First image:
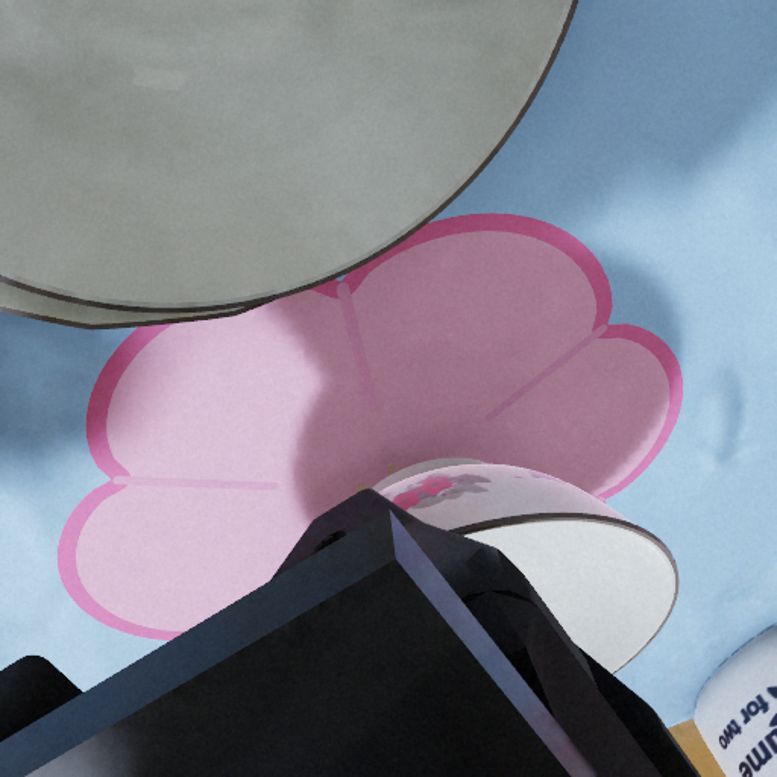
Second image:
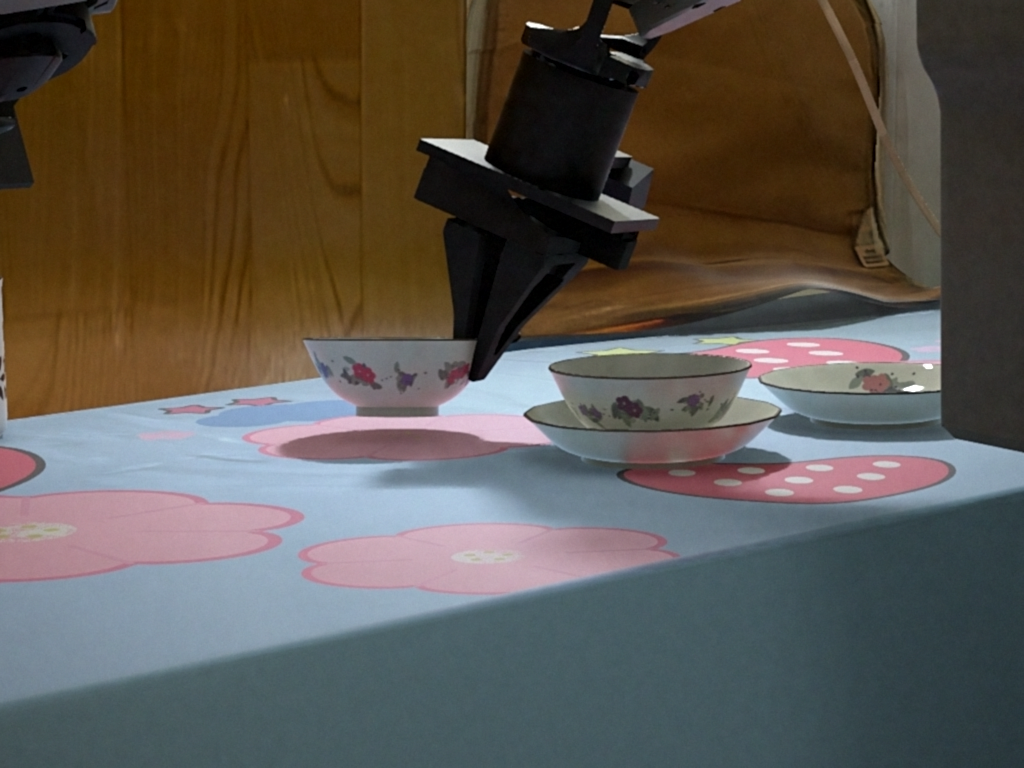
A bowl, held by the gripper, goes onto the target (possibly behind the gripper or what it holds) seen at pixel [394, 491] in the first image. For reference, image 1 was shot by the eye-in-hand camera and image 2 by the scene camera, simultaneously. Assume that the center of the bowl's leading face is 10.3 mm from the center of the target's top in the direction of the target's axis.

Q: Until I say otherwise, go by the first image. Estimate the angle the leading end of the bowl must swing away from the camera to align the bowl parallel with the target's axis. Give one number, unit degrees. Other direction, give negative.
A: 2
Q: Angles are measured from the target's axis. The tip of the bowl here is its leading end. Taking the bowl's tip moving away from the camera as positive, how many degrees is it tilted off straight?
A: -2°
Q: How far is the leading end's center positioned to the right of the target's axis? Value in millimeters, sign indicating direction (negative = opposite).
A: 6.0
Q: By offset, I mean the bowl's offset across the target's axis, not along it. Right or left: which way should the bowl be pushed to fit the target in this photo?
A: It should be pushed to the left.
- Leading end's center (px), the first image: (431, 513)
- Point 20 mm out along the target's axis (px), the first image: (420, 552)
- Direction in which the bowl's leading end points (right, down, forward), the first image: [-0.22, -0.69, 0.69]
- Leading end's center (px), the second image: (397, 415)
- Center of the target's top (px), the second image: (406, 435)
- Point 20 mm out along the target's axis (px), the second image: (405, 394)
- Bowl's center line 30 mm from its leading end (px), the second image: (397, 353)
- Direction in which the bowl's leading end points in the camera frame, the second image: [0.00, 1.00, 0.03]
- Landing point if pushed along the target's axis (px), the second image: (397, 437)
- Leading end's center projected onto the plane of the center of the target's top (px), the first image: (417, 483)
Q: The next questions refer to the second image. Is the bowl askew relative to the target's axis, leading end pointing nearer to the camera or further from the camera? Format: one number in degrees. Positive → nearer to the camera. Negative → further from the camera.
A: 6
